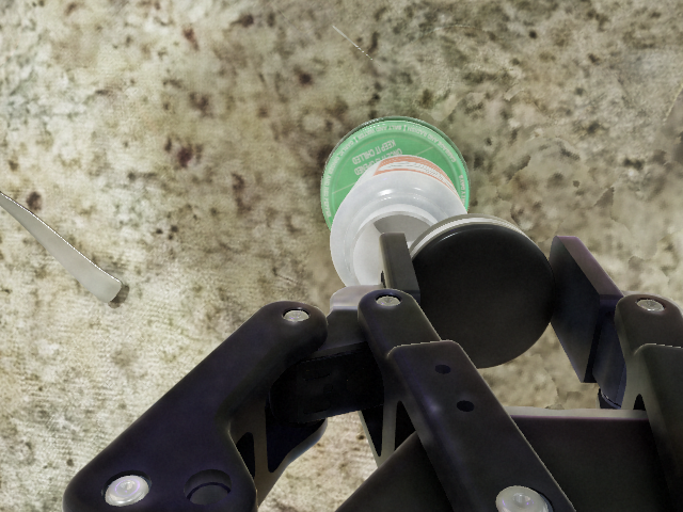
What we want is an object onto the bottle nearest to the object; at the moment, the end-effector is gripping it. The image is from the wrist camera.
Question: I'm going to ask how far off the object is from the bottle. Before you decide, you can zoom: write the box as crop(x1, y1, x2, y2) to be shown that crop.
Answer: crop(273, 102, 683, 512)
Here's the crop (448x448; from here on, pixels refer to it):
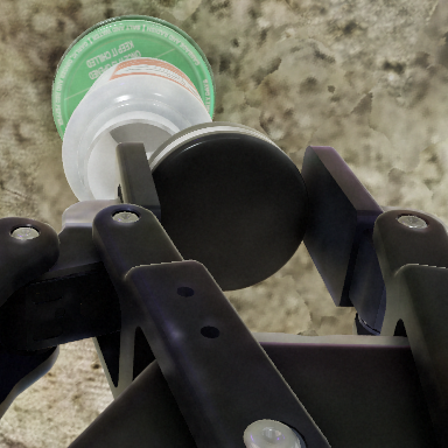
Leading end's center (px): (214, 197)
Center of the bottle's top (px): (137, 173)
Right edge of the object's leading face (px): (293, 197)
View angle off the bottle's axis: 14.1°
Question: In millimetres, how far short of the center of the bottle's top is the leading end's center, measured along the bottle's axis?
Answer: Unclear from nearly end-on: about 16 to 37 mm. A side view would settle it.
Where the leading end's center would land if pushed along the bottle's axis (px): (208, 176)
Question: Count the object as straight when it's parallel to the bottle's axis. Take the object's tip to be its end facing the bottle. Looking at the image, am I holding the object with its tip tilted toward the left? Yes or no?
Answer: Yes
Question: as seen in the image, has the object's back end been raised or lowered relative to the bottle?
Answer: it's been lowered.
